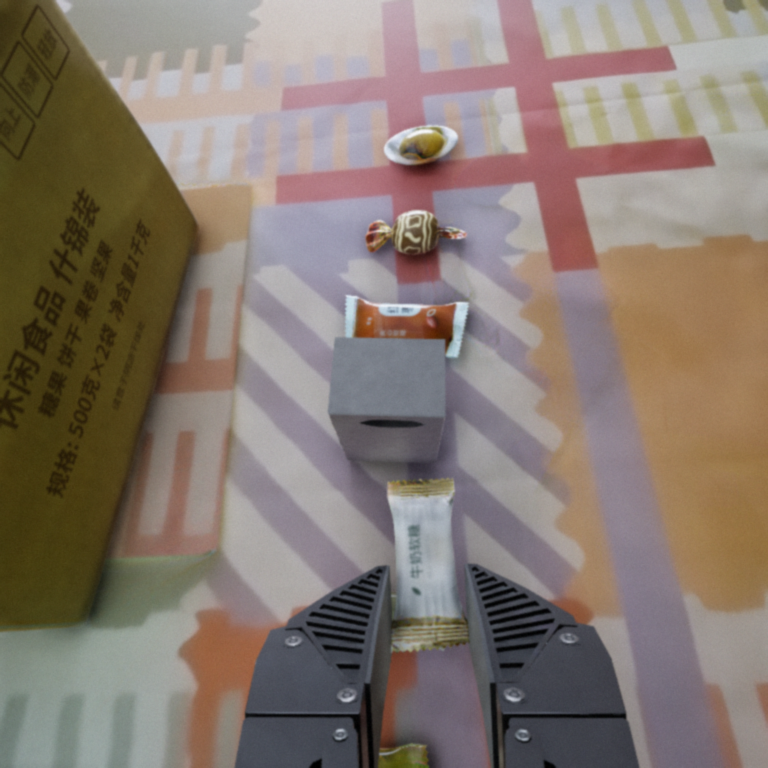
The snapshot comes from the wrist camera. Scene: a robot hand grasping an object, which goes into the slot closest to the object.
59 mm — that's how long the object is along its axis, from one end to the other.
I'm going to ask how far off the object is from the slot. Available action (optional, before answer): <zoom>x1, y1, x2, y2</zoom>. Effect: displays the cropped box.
<zoom>260, 400, 610, 750</zoom>
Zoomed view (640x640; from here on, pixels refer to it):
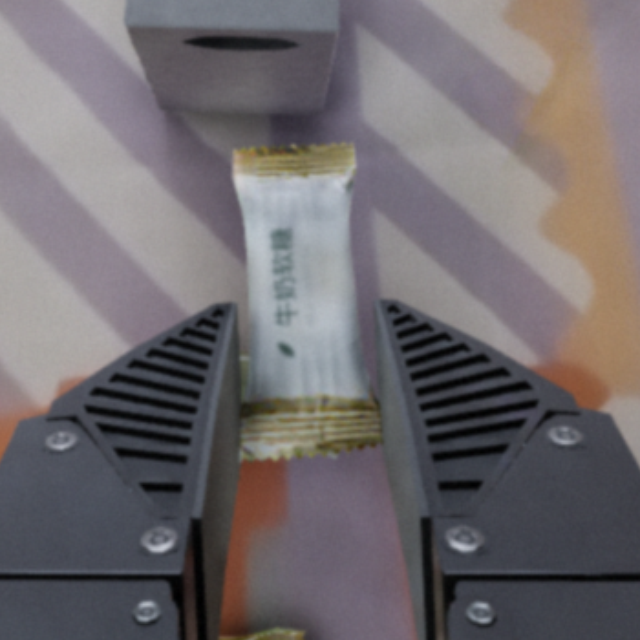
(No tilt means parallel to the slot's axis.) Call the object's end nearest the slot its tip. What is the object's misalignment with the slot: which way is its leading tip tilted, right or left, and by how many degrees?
Left, 5 degrees
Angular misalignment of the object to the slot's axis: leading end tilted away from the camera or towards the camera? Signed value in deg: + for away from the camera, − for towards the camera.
+4
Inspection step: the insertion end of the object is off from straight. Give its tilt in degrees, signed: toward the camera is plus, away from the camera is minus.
-4°
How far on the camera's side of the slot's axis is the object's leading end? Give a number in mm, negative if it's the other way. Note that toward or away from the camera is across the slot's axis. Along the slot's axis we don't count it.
-7.4
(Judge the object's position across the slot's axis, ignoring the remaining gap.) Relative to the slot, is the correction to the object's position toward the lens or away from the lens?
Toward the lens
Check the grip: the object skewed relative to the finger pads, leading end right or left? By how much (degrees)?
1 degree left
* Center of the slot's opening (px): (242, 43)
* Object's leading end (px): (293, 144)
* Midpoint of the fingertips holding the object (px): (308, 372)
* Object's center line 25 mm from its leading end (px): (301, 267)
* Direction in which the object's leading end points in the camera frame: [-0.03, -0.88, 0.47]
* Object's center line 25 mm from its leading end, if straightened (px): (291, 269)
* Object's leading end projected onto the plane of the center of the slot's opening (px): (294, 56)
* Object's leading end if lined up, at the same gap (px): (238, 134)
